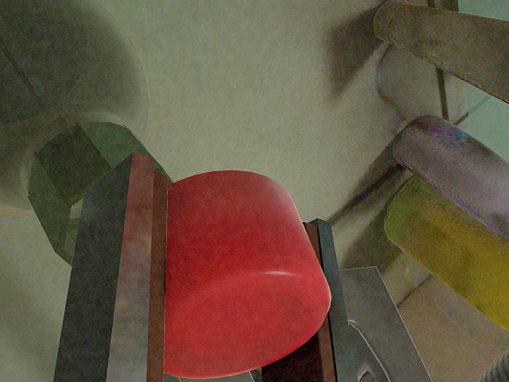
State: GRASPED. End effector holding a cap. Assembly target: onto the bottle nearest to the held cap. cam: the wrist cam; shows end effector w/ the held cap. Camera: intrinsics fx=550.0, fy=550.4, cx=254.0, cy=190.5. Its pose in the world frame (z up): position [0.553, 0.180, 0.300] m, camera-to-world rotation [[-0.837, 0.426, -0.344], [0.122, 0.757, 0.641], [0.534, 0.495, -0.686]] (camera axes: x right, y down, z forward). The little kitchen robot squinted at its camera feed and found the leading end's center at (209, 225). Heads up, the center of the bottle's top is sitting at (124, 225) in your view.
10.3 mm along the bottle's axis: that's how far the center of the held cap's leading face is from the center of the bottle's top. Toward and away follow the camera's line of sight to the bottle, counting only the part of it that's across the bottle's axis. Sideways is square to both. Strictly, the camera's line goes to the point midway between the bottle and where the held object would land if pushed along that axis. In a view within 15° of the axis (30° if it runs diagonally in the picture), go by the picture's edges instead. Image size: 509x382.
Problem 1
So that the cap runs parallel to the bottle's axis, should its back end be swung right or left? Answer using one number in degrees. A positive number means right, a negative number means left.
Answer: 20

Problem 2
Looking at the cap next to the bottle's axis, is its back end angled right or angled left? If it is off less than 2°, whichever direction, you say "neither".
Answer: Left

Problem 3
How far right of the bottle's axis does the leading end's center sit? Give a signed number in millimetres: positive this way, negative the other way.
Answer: 12.2

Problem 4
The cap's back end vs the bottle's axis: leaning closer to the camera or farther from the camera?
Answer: Farther

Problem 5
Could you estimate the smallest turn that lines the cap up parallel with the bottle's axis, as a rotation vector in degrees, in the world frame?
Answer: [9, -18, 0]

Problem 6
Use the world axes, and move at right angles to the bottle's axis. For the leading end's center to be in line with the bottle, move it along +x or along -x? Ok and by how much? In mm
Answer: 12.7 mm +x

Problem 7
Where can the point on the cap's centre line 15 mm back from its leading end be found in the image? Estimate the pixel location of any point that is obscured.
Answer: (228, 293)

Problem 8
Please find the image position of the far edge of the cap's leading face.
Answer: (238, 264)

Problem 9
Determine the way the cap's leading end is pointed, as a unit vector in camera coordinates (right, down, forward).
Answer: [-0.26, -0.71, 0.65]

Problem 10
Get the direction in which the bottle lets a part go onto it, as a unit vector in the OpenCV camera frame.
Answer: [-0.53, -0.49, 0.69]

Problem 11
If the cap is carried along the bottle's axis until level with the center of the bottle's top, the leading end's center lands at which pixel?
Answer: (184, 196)

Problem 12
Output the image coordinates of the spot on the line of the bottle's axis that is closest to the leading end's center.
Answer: (146, 257)
